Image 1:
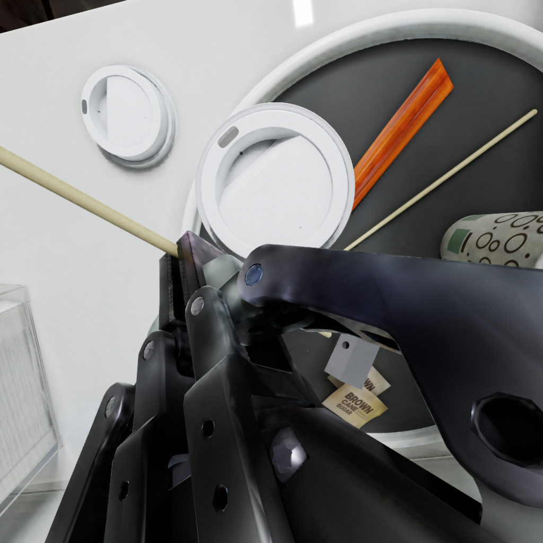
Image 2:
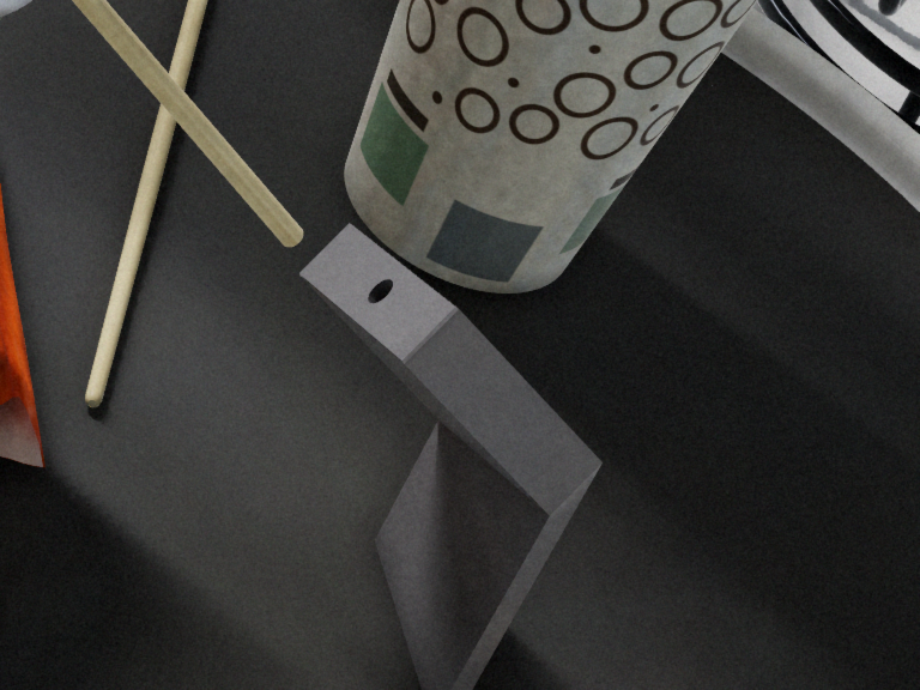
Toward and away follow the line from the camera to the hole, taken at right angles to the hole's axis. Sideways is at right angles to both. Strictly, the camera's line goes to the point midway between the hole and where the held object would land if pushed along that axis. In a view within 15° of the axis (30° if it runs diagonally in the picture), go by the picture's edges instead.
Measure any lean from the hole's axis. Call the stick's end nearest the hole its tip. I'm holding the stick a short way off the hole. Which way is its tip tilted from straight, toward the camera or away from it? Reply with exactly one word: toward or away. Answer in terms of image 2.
away
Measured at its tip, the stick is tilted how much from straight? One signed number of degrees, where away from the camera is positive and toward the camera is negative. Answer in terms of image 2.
+3°
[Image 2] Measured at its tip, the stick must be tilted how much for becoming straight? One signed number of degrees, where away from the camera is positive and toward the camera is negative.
-3°
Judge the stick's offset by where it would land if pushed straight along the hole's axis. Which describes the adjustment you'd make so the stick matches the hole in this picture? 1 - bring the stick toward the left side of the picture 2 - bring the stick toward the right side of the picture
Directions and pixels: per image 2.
2
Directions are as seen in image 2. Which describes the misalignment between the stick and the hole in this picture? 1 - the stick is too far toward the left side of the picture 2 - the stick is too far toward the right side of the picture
1
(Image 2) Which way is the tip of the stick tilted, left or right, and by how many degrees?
Left, 3 degrees
